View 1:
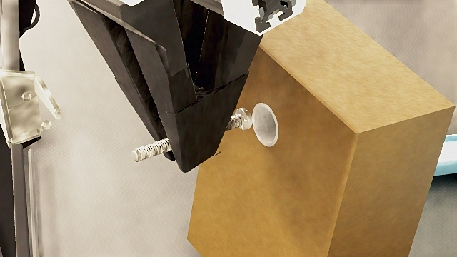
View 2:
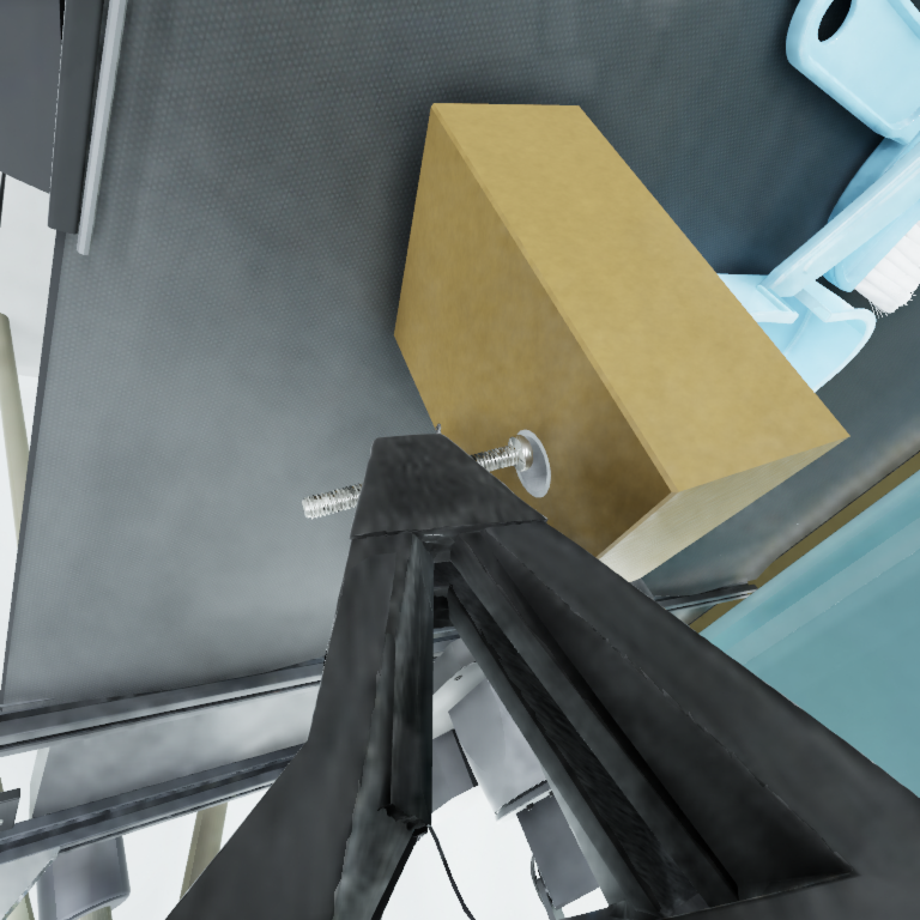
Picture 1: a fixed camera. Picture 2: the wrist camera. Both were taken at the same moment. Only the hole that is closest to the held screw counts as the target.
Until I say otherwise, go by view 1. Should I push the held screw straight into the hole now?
Not yet. Swing the held screw's back end 4° up in the image, pivoting on its leading end. Move the held screw 3.7 mm down in the image and 4.5 mm closer to the camera. Then guide it straight in.
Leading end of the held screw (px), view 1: [247, 117]
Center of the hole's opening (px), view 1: [265, 124]
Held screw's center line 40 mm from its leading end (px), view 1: [141, 153]
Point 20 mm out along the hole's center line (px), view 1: [211, 138]
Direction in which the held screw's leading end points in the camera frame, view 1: [0.79, -0.27, 0.54]
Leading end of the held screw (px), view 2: [528, 450]
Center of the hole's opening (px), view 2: [530, 463]
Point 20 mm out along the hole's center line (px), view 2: [440, 488]
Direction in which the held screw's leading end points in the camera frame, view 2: [0.92, -0.24, 0.30]
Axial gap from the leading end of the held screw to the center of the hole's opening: 2.6 mm
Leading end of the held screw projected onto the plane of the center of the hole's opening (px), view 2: [540, 447]
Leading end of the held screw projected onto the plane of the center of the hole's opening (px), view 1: [254, 115]
